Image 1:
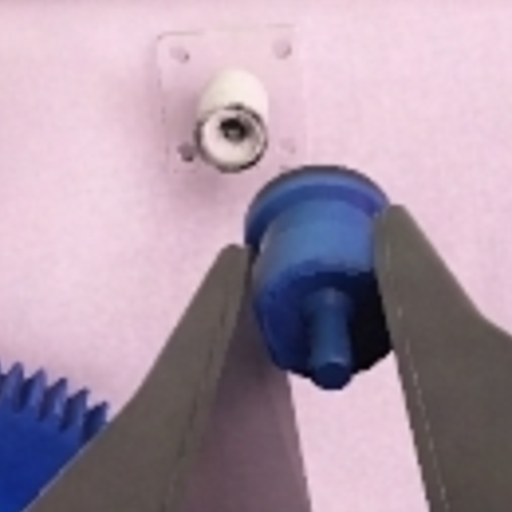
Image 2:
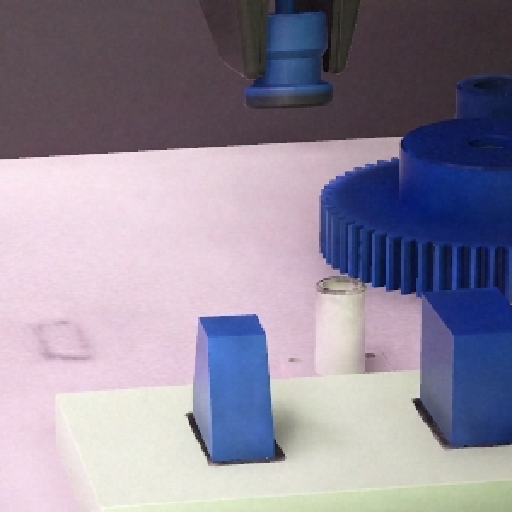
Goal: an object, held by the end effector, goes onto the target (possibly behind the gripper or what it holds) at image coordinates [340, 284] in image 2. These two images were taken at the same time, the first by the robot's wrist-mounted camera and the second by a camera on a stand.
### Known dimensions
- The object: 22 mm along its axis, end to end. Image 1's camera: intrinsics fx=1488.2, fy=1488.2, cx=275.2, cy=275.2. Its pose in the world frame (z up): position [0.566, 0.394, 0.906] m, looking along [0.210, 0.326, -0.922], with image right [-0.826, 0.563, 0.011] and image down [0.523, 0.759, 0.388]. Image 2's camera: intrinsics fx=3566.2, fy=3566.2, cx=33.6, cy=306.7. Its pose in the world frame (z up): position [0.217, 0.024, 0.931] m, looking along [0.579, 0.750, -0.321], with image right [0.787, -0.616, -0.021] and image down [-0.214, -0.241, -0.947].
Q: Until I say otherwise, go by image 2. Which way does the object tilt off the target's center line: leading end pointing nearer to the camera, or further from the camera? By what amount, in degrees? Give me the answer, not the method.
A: Nearer, 13 degrees
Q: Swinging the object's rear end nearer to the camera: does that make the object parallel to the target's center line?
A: Yes
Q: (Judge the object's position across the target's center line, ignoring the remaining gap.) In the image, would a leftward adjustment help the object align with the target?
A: No
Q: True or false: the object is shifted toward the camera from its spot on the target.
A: True
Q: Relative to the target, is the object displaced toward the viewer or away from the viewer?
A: Toward the viewer
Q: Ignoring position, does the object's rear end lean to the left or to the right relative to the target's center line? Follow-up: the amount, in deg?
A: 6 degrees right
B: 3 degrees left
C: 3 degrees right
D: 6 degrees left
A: B
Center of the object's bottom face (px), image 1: [319, 226]
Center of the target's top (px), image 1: [231, 138]
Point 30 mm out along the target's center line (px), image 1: [226, 234]
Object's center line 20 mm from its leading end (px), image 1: [331, 361]
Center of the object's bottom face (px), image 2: [289, 105]
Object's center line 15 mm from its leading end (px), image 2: [285, 12]
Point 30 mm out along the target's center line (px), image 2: [341, 108]
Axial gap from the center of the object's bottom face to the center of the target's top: 31 mm
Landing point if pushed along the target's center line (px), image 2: [288, 288]
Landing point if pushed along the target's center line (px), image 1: [308, 128]
